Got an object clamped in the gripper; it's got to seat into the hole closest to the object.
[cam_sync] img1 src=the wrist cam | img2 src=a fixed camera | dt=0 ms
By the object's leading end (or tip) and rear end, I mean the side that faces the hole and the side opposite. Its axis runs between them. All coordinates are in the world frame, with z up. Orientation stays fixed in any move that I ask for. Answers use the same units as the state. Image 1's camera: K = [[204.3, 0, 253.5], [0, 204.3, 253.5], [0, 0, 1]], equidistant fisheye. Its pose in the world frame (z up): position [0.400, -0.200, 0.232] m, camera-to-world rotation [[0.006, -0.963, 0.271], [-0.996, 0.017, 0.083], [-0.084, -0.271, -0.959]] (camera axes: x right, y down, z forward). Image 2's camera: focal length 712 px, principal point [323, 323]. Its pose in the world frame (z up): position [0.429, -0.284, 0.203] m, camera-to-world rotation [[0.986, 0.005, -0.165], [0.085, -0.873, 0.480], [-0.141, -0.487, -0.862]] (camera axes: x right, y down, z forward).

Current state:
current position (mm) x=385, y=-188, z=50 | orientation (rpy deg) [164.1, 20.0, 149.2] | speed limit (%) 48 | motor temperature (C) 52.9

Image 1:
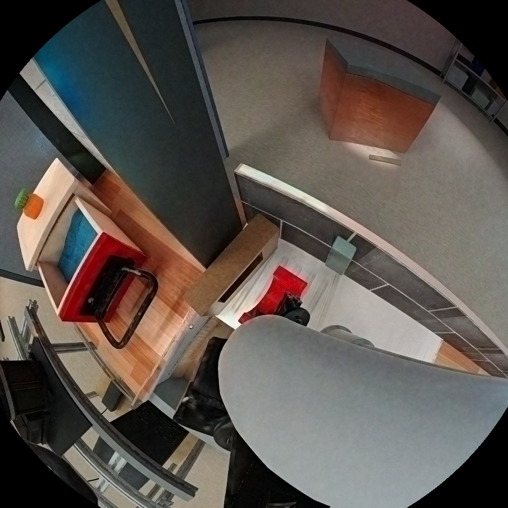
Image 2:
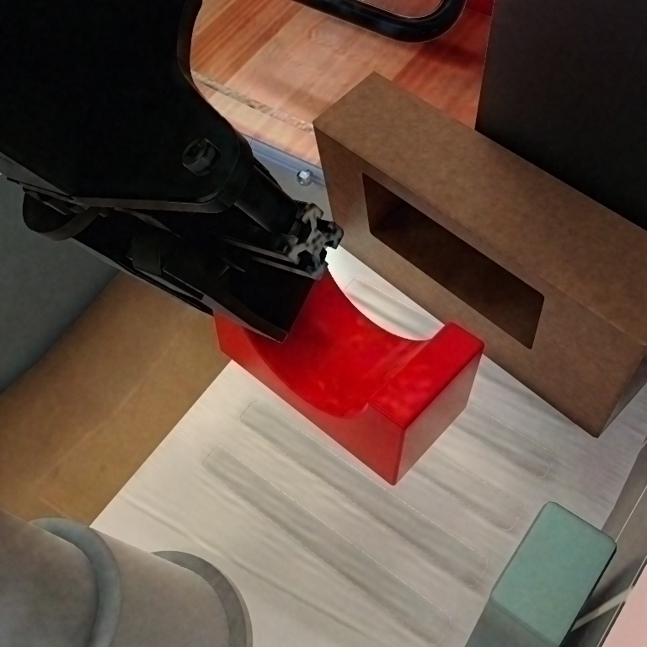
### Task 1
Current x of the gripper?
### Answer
385 mm
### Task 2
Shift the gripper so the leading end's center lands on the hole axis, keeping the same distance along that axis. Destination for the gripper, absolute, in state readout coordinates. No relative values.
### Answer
x=385, y=-188, z=44
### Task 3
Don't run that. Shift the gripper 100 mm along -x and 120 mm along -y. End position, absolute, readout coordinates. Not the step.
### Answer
x=285, y=-308, z=50
